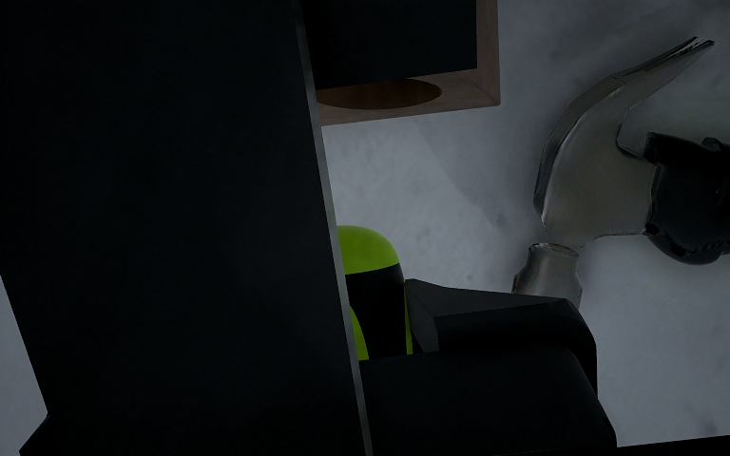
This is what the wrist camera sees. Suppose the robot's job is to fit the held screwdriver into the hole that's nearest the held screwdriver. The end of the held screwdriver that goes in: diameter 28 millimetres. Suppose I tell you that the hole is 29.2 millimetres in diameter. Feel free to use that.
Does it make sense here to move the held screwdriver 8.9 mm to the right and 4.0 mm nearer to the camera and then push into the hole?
No. Swing the held screwdriver's tail end 5° to the left and 8° nearer to the camera, pivoting on its leading end. Then make that move, and guide it straight in.
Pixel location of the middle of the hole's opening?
(375, 94)
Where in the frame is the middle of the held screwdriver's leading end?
(338, 225)
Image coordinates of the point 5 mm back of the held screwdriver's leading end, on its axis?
(341, 247)
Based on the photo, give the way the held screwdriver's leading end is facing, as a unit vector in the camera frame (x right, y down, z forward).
[-0.11, -0.99, -0.08]
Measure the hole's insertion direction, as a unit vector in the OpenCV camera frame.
[-0.02, -1.00, 0.07]
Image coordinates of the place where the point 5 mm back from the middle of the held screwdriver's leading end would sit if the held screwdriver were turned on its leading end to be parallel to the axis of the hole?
(339, 247)
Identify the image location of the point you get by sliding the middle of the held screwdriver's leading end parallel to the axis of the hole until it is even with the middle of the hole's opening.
(336, 99)
